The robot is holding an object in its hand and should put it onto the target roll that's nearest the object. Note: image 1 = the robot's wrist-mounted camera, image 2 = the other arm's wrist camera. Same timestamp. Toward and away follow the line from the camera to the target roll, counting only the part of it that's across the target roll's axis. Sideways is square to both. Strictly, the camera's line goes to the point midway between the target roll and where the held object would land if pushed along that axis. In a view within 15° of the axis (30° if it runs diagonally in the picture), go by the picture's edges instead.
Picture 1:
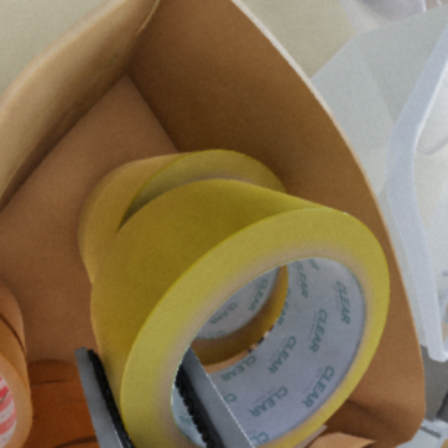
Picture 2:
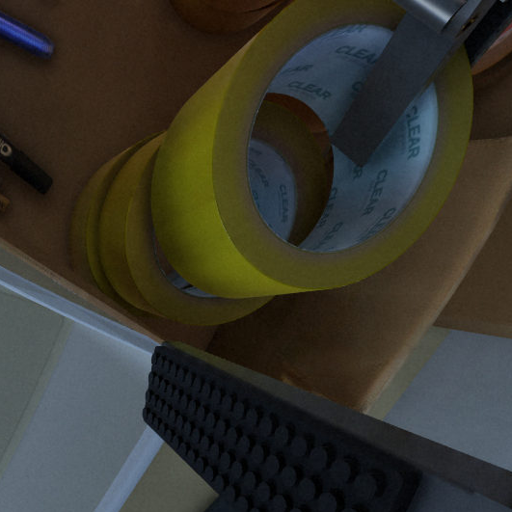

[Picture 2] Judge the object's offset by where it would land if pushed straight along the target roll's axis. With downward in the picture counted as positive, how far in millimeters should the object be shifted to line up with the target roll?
+15.8 mm
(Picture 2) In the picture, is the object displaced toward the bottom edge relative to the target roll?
No
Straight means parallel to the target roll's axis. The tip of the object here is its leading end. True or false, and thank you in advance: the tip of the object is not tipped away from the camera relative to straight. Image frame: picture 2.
True
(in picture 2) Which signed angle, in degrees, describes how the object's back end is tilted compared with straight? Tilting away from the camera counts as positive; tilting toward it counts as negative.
+4°
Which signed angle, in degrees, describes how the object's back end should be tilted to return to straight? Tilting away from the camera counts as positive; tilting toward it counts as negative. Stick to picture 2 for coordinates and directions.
-4°
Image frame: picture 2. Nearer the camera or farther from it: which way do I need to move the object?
Nearer the camera.
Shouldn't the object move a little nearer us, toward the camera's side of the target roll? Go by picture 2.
Yes
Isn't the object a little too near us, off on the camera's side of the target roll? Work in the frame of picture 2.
No
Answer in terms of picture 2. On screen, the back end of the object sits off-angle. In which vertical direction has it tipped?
Up
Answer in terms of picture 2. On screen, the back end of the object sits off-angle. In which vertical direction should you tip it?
Down
